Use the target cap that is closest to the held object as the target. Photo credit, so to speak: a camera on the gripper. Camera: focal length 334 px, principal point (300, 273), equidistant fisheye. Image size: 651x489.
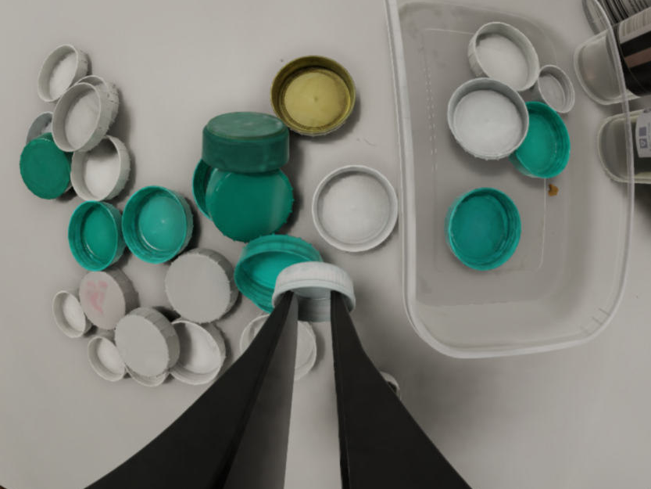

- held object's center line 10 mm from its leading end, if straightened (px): (313, 303)
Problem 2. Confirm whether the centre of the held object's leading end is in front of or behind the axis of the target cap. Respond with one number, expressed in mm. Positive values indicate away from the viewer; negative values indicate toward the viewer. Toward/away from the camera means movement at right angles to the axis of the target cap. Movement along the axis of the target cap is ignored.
-27
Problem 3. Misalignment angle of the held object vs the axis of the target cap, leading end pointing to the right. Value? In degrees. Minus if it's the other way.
-1
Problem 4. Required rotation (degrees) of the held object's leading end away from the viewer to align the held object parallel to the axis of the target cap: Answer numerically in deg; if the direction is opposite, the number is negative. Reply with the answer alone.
9
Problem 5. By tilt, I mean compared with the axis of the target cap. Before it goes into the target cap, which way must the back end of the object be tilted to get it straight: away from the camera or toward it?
The back end must be tilted 9° toward the camera.
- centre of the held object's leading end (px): (314, 280)
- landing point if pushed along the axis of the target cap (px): (316, 242)
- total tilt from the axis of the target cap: 9°
